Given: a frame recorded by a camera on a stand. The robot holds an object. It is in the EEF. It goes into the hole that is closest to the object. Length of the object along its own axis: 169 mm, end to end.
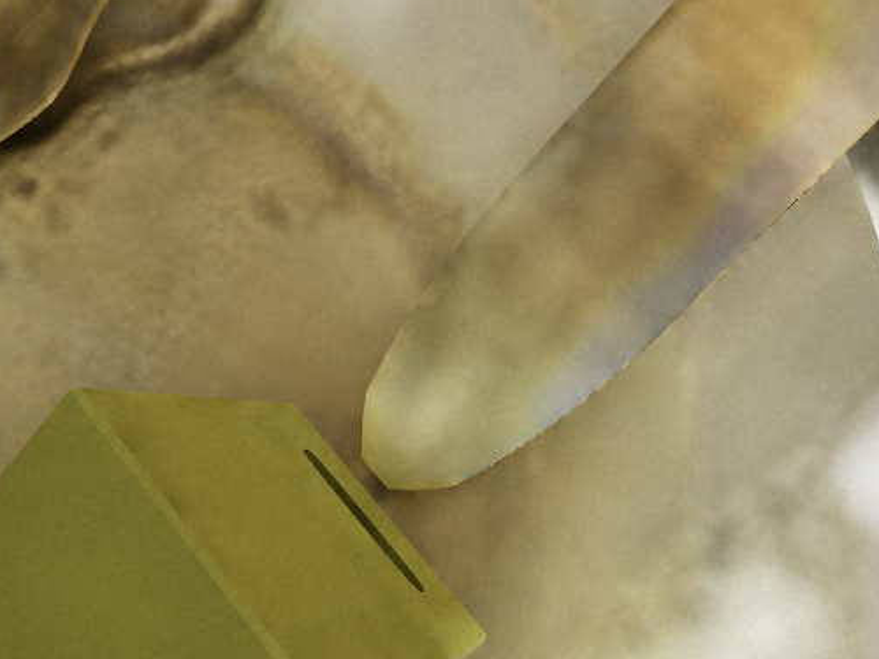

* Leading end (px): (374, 472)
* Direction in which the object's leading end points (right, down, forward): [-0.70, 0.67, 0.25]
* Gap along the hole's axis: 0.0070 m
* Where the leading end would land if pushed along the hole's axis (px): (324, 524)
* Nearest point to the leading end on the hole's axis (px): (410, 470)
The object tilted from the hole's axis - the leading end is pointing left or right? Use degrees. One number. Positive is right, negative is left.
-1
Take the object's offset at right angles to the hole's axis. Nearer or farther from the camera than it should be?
nearer
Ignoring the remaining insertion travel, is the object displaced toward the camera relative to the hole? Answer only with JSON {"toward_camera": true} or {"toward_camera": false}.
{"toward_camera": true}
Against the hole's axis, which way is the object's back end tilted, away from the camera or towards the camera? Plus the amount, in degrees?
Towards, 1°
